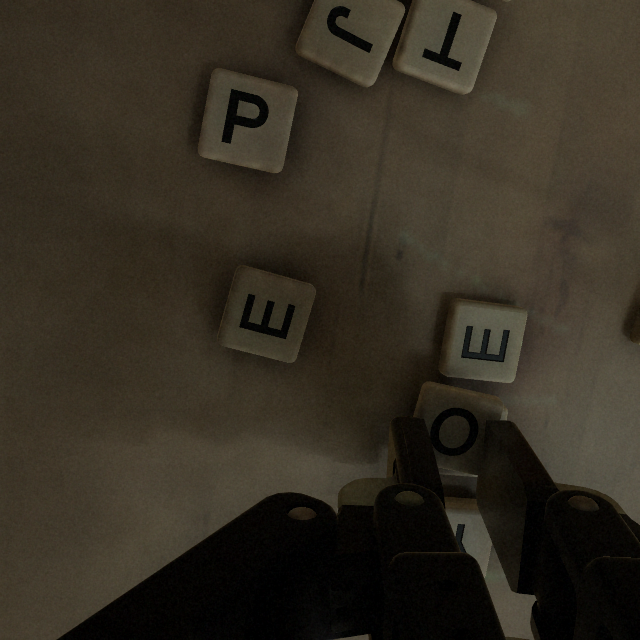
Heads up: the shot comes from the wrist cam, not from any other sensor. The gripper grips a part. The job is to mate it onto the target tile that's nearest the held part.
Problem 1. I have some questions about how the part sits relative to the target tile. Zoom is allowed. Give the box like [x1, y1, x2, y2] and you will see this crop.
[310, 260, 580, 530]
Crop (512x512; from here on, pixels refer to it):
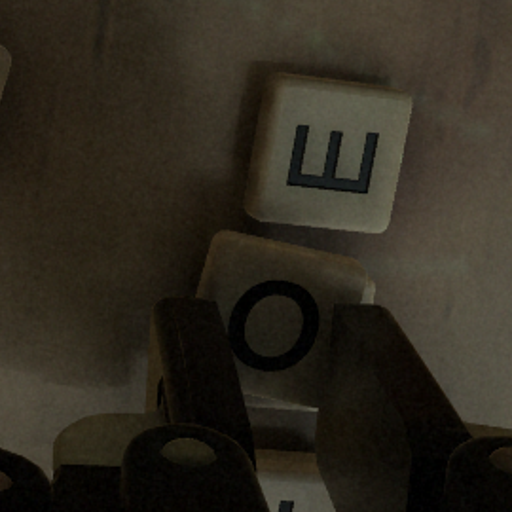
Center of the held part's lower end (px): (267, 313)
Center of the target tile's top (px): (298, 343)
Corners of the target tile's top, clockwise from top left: (241, 266), (380, 279), (354, 417), (216, 407)
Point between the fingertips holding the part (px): (261, 371)
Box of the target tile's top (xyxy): [216, 266, 380, 417]
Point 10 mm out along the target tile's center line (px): (327, 371)
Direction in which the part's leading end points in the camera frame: [-0.04, -0.25, 0.97]
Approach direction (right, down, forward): [-0.16, -0.18, 0.97]
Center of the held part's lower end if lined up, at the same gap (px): (319, 362)
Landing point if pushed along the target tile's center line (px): (249, 295)
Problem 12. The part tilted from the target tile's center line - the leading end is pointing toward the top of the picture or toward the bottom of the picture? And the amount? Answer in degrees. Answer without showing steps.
Up, 4 degrees
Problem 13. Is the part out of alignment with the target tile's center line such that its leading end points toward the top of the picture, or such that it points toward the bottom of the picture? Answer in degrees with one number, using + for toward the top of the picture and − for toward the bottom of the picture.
4
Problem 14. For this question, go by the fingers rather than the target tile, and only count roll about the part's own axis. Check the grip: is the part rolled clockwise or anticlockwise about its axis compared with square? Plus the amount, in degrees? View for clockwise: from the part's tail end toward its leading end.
Clockwise, 11 degrees
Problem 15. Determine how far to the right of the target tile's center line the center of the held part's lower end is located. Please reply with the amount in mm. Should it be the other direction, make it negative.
-6.9
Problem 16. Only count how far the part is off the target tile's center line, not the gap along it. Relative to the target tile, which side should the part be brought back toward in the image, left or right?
Right
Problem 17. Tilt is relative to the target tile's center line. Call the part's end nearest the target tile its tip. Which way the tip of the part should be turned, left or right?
It should be turned to the left.
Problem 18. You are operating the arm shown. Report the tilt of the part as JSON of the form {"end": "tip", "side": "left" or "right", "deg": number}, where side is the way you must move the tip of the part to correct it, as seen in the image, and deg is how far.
{"end": "tip", "side": "left", "deg": 7}
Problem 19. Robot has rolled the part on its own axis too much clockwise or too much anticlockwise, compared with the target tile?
clockwise
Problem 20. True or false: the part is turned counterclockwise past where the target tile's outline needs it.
False
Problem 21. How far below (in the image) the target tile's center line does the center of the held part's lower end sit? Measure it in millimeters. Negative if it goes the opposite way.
-6.8
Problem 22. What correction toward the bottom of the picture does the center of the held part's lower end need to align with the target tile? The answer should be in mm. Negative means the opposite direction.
6.8
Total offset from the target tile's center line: 9.7 mm
